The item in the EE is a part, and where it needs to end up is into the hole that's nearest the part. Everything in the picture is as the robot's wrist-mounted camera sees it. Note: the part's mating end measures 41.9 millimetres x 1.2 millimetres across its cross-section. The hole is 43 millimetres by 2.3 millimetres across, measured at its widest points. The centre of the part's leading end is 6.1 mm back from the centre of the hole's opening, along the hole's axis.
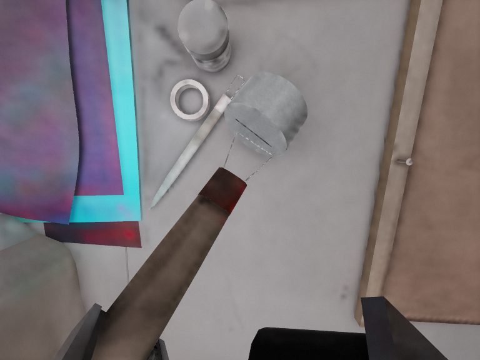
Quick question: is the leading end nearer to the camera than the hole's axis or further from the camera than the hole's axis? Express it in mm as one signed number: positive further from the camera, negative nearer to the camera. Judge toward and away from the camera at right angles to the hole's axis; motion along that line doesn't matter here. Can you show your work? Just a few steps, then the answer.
Leading end at [255, 143], hole at [253, 133]
Gap along the axis ≈ 6.1 mm
Pushed straight in, it lands at [258, 138]
Its miss has a component of 1.6 px further from the camera
Scale that way ≈ 0.49 px/mm
Offset = 1.6 / 0.49 = 3.3 mm
Answer: +3.3
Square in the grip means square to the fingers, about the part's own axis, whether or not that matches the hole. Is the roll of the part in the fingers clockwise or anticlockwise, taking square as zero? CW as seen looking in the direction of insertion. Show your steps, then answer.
Across its leading end, its midline runs from [237, 131] to [273, 155]
Square in the fingers, that would run from [240, 127] to [269, 158]
So it's rolled about 17° anticlockwise
Answer: anticlockwise
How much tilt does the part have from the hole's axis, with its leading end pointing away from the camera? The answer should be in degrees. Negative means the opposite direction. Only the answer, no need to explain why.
+23
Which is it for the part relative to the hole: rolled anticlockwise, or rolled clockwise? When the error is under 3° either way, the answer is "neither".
anticlockwise
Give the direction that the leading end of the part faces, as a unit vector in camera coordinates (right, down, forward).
[0.43, -0.68, 0.60]
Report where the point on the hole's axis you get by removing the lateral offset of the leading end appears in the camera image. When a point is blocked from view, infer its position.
[250, 137]
